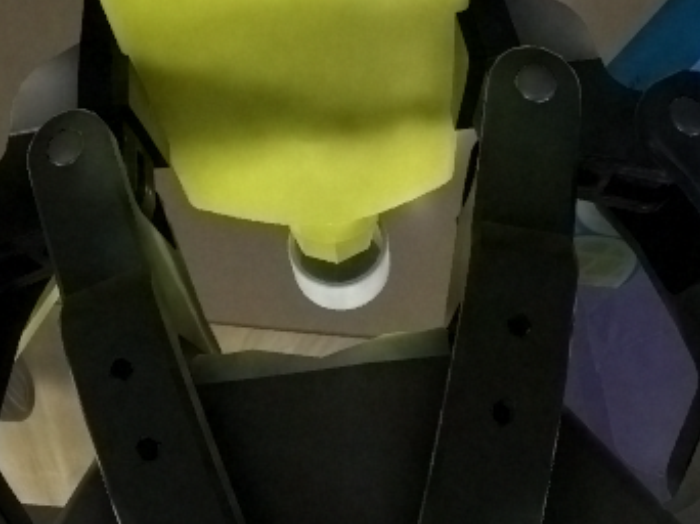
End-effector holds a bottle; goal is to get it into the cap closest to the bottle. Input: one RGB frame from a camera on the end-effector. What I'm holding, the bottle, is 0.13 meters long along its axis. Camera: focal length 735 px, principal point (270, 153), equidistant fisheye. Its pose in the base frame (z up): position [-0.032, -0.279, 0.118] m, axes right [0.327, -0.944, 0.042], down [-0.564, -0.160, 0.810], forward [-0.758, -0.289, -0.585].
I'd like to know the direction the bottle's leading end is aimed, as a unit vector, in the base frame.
[-0.88, -0.47, 0.00]
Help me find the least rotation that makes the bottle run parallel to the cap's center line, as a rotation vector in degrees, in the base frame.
[0, 0, 1]
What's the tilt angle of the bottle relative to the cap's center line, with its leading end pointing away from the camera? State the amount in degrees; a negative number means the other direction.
0
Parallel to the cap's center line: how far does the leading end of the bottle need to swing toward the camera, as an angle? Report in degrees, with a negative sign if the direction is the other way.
0
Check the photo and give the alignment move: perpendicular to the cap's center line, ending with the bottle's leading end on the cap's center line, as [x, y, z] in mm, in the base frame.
[0.0, 0.0, -1.7]
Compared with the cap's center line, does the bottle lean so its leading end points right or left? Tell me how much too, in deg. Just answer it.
Left, 1°
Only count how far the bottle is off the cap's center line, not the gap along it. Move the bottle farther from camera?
Yes
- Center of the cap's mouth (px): (338, 242)
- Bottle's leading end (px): (334, 224)
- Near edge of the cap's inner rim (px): (345, 281)
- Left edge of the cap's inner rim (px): (294, 250)
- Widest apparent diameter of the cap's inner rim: 88 px
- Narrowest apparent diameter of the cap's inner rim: 76 px
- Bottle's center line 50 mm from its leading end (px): (313, 95)
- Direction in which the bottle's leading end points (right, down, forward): [0.15, 0.57, 0.81]
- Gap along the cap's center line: 12.8 mm
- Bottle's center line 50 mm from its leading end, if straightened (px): (309, 95)
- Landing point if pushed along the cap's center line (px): (338, 248)
